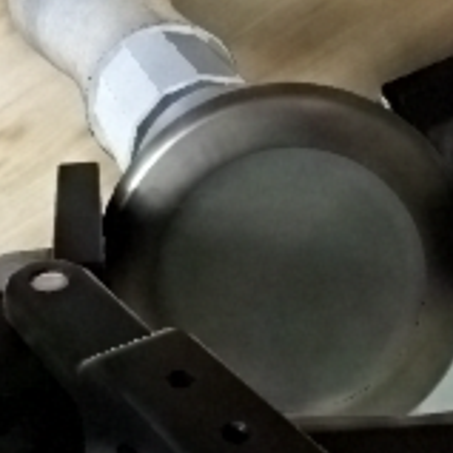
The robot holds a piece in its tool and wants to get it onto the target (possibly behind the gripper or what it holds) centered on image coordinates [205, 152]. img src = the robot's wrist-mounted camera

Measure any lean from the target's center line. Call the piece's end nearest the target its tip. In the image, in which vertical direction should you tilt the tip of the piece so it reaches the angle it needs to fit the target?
Up
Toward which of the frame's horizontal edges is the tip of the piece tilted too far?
Toward the bottom edge
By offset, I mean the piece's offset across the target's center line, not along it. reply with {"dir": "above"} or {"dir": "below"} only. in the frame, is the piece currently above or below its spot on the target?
{"dir": "above"}
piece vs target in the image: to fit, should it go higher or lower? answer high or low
low
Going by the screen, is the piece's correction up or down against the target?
The correction is down on the screen.
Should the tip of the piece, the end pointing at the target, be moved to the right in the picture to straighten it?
No
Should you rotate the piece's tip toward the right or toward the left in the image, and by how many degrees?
Toward the left, 10.9°
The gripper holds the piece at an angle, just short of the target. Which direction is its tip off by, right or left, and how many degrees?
Right, 10.9 degrees
